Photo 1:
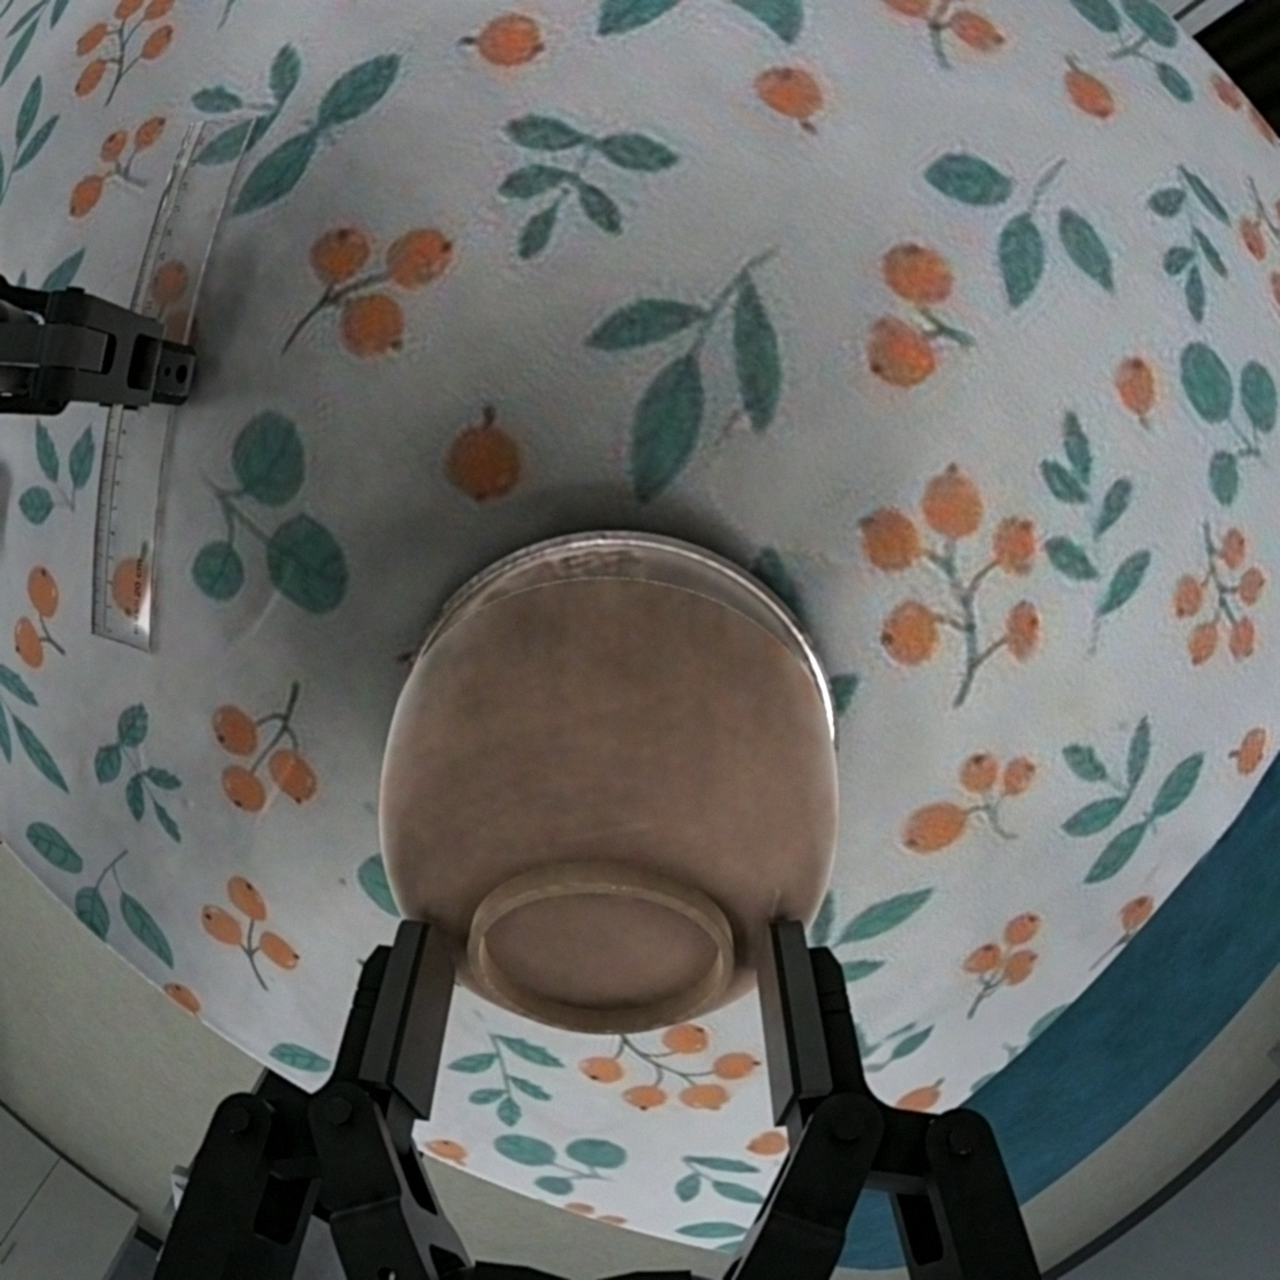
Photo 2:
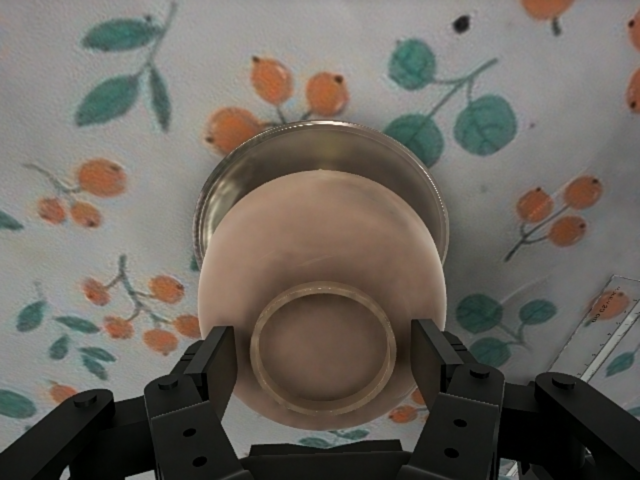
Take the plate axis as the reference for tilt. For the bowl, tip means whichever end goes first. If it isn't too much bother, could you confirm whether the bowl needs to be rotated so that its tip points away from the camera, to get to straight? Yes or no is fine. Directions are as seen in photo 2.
No

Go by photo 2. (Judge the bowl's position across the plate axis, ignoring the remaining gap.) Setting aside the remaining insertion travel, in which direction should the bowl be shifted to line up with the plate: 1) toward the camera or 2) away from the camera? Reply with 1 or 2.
1

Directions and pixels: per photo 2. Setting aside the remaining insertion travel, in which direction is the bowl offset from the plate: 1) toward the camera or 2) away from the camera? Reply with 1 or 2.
2

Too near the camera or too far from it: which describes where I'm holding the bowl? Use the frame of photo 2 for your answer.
Too far from it.
